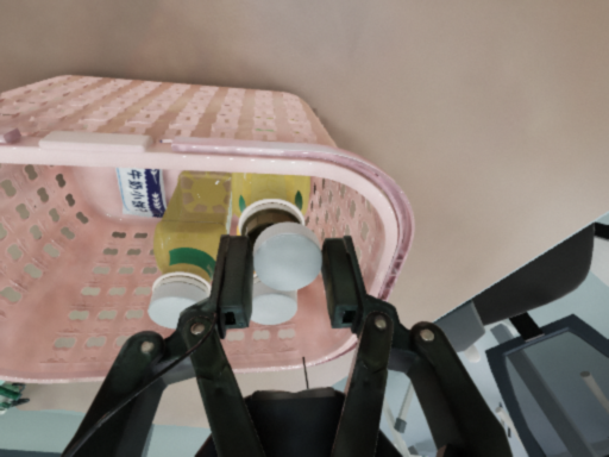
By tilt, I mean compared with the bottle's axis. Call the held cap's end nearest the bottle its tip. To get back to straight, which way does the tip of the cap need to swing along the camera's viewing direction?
Toward the camera
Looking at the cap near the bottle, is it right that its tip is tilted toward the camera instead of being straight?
No
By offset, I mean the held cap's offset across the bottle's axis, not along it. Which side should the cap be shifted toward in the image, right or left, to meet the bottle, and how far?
Left, 8.1 mm
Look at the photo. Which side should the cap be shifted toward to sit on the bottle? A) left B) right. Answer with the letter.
A
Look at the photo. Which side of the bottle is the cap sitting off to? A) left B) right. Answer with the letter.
B
